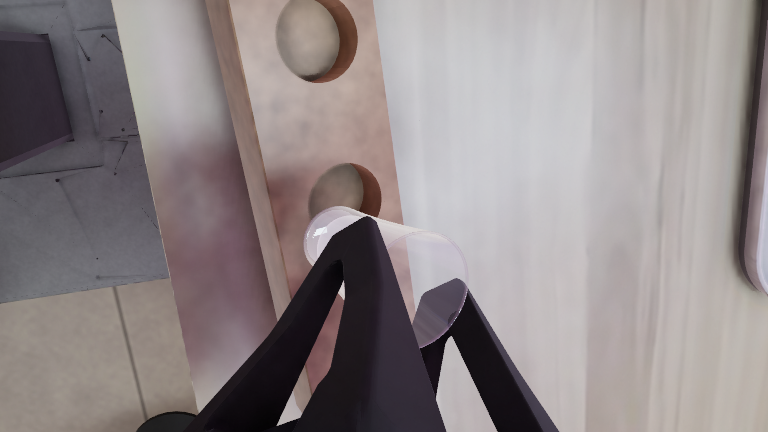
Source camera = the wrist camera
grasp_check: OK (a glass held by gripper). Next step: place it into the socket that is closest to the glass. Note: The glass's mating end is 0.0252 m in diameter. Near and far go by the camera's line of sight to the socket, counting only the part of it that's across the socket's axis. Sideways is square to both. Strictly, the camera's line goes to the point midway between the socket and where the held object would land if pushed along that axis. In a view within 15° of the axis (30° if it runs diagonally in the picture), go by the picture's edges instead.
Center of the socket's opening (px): [346, 203]
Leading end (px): [334, 238]
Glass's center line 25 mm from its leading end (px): [367, 260]
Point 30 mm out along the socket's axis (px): [386, 222]
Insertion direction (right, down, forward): [-0.47, -0.22, 0.85]
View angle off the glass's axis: 29 degrees
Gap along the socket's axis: 4.7 mm
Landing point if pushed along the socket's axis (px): [329, 235]
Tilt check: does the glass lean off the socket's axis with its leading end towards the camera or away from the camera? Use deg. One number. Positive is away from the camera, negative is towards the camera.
-1
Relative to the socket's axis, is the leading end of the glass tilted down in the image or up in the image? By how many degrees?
1 degree up
